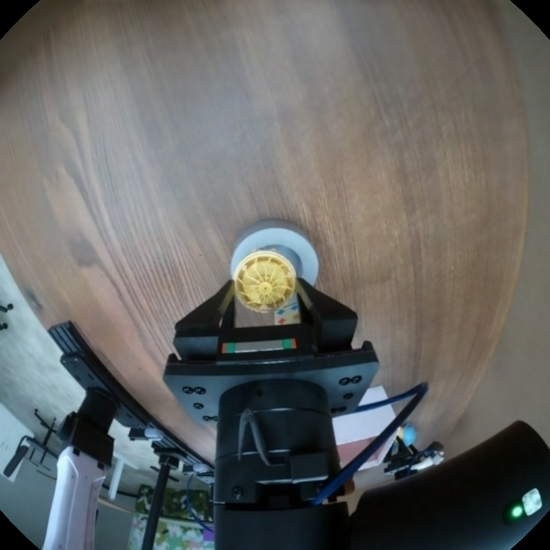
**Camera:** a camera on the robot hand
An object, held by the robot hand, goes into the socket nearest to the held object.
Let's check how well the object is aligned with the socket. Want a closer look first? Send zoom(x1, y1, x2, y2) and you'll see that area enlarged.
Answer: zoom(210, 220, 330, 340)
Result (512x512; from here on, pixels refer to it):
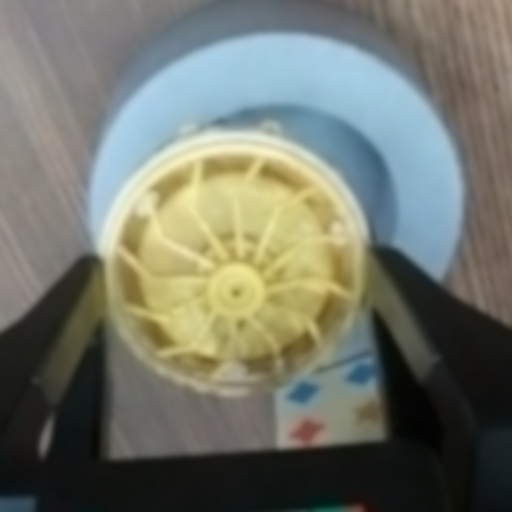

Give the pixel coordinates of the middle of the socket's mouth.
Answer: (277, 218)

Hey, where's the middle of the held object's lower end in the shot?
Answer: (235, 236)

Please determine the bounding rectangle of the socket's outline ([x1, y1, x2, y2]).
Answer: [155, 103, 398, 322]

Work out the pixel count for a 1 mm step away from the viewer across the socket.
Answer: 4.2

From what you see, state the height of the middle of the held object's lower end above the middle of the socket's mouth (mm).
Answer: 9.0 mm

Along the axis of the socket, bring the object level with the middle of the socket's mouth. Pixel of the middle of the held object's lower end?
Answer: (234, 216)

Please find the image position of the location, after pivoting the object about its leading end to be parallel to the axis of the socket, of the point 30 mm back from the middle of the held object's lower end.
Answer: (237, 312)

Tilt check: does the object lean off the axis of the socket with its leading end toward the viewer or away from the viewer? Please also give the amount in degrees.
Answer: Away, 12°

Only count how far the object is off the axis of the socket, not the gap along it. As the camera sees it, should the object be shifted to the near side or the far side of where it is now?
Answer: the far side

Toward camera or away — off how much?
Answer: 1.2 mm toward the camera.
